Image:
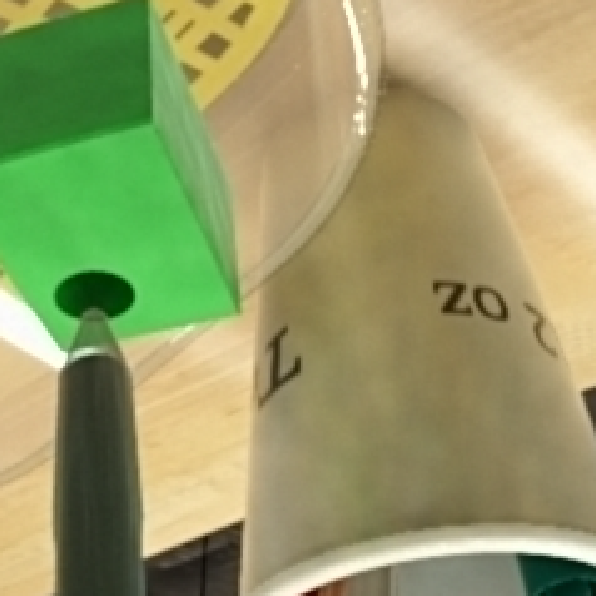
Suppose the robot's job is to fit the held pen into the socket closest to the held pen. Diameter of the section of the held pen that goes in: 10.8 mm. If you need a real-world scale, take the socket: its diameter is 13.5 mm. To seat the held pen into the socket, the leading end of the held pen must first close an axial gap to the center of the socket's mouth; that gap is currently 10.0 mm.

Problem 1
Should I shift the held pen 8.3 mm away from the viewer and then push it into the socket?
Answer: No. Swing the held pen's back end 21° away from the viewer, pivoting on its leading end. Then make that move, and slide it straight in.
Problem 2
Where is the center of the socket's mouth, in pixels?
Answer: (94, 296)
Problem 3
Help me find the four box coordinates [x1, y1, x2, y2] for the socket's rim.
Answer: [53, 270, 135, 321]
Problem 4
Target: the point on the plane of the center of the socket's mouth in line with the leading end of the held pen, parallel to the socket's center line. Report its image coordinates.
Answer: (94, 264)
